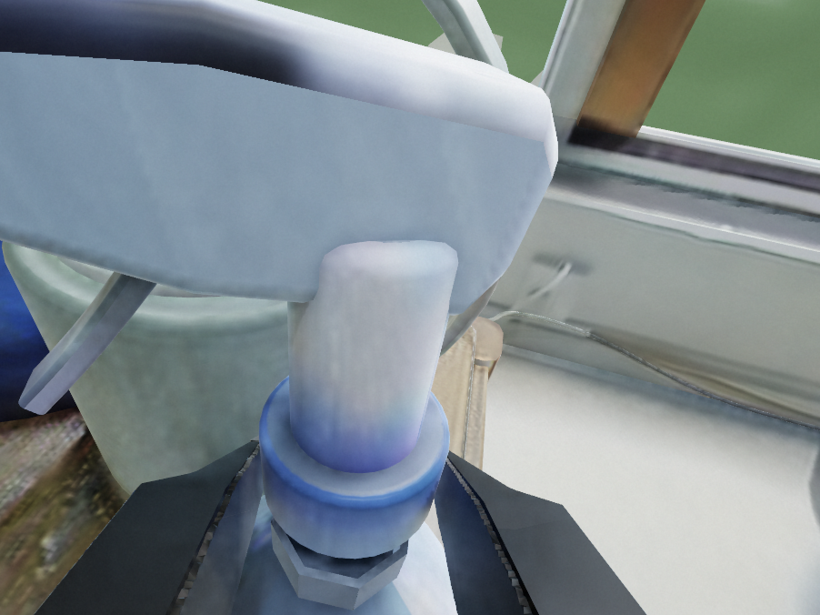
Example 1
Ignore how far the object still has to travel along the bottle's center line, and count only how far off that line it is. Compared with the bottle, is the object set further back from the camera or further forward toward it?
Further back

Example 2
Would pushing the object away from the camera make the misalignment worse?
Yes

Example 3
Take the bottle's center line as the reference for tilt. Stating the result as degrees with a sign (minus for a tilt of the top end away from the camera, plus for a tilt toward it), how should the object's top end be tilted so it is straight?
+5°

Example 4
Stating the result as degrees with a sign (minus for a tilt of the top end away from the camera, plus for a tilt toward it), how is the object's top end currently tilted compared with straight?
-5°

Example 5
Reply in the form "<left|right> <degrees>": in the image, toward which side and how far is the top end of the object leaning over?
left 2
